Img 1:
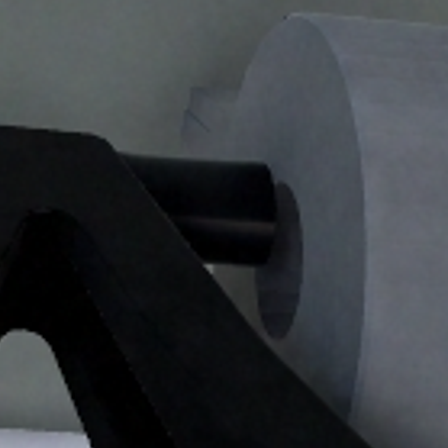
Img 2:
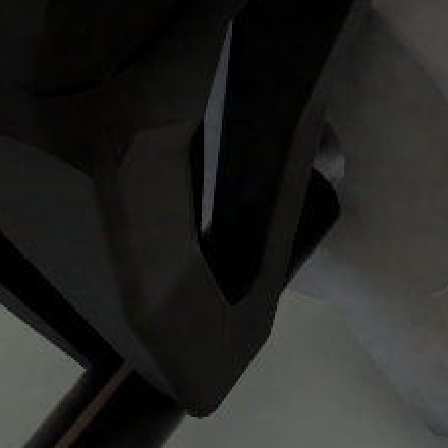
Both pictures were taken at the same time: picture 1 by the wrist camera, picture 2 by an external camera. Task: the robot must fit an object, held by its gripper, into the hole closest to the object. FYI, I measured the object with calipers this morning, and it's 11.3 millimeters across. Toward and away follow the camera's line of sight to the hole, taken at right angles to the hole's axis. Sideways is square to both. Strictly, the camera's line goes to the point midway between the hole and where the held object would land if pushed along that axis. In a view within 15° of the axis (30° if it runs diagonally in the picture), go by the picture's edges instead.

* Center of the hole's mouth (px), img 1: (277, 260)
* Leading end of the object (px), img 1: (260, 214)
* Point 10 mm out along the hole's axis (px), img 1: (184, 252)
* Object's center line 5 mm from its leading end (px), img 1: (215, 211)
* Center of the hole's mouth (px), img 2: (281, 139)
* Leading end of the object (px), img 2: (297, 193)
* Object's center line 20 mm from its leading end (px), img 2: (207, 305)
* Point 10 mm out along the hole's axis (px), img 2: (236, 194)
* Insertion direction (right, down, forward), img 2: [0.44, -0.67, 0.60]
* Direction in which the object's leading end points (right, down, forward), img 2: [0.44, -0.66, 0.61]
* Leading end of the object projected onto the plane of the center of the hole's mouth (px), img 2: (298, 191)
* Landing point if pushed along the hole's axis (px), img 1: (262, 214)
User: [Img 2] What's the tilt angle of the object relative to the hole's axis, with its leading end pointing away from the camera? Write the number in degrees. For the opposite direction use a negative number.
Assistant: 1
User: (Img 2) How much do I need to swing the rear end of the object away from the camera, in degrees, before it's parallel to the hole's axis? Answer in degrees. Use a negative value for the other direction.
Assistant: 1
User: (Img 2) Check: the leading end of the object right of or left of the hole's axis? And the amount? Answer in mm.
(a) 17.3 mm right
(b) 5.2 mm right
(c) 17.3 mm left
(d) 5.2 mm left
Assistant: b
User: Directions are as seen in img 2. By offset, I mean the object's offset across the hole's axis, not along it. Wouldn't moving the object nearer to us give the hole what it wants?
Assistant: Yes
